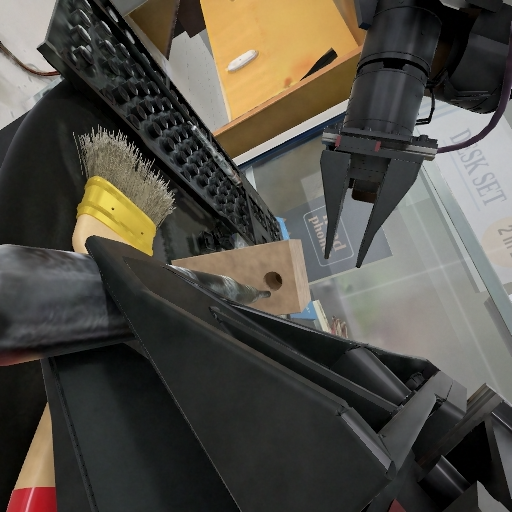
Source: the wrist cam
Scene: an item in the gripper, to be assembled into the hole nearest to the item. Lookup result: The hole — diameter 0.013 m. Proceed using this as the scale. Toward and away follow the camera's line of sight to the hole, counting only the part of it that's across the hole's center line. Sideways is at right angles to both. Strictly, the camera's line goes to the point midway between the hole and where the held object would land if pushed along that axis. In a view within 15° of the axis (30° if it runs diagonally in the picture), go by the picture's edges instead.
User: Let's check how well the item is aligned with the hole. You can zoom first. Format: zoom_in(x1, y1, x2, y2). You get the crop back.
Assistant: zoom_in(200, 250, 300, 350)
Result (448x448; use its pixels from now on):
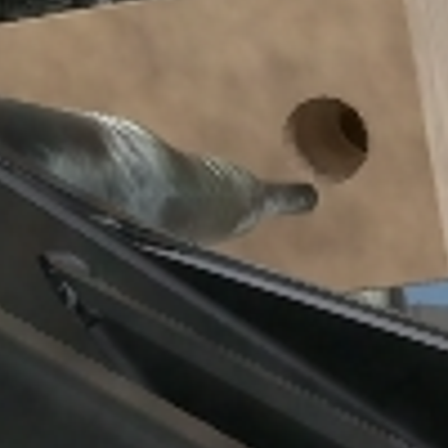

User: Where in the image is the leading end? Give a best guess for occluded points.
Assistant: (303, 197)

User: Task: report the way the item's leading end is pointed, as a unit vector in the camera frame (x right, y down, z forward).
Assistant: [0.41, 0.09, 0.91]

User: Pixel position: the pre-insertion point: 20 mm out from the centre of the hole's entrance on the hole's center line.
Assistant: (287, 159)

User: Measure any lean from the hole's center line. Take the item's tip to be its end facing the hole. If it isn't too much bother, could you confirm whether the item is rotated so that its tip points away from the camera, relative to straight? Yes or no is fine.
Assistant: No

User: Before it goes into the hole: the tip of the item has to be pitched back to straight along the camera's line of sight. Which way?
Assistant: Away from the lens

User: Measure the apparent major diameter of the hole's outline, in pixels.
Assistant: 90

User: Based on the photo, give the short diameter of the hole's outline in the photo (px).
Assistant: 85

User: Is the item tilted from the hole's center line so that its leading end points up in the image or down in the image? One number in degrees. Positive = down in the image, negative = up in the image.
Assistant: 10

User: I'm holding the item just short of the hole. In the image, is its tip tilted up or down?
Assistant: Down

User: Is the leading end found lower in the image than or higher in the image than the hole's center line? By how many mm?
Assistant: 5.4 mm lower

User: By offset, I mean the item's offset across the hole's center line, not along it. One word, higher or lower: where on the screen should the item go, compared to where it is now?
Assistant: higher

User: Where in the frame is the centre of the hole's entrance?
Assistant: (324, 141)

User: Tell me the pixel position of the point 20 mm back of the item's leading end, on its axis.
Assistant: (240, 200)

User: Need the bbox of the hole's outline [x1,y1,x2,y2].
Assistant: [282, 96, 368, 185]

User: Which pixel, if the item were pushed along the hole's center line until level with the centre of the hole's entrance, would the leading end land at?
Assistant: (329, 181)

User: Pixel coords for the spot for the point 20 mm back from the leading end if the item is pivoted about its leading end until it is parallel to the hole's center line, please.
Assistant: (260, 224)

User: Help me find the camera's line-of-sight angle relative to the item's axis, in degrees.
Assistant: 22
